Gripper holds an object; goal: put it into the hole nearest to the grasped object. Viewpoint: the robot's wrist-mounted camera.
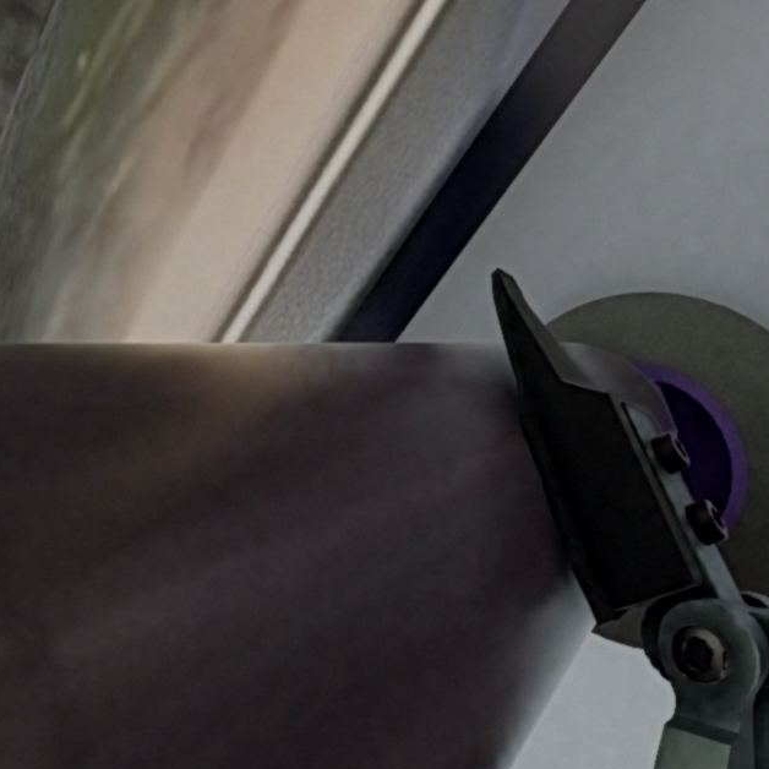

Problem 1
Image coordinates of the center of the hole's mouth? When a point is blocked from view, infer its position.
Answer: (630, 465)

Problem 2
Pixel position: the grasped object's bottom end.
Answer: (587, 434)

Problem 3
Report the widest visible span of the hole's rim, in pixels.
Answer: 192

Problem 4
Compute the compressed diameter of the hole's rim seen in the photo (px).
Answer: 175

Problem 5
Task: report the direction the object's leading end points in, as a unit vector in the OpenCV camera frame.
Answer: [0.52, -0.05, 0.85]

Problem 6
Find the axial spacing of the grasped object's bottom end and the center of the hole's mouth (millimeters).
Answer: 22.7

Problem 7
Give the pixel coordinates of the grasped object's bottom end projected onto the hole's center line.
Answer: (613, 468)

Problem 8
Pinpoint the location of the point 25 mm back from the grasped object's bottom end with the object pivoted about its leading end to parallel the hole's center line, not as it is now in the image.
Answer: (563, 434)

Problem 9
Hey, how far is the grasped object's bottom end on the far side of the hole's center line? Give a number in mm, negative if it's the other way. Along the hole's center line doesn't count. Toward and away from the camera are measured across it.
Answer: 8.1

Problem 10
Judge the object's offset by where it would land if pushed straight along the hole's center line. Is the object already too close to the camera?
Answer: No

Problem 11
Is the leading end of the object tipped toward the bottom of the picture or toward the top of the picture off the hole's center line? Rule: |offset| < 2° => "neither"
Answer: up

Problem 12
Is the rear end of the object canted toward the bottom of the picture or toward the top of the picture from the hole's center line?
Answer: down

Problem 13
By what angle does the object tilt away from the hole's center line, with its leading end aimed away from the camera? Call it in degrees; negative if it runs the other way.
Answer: 2

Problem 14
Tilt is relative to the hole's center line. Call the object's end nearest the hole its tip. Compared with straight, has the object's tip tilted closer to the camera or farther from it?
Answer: Farther from the camera.
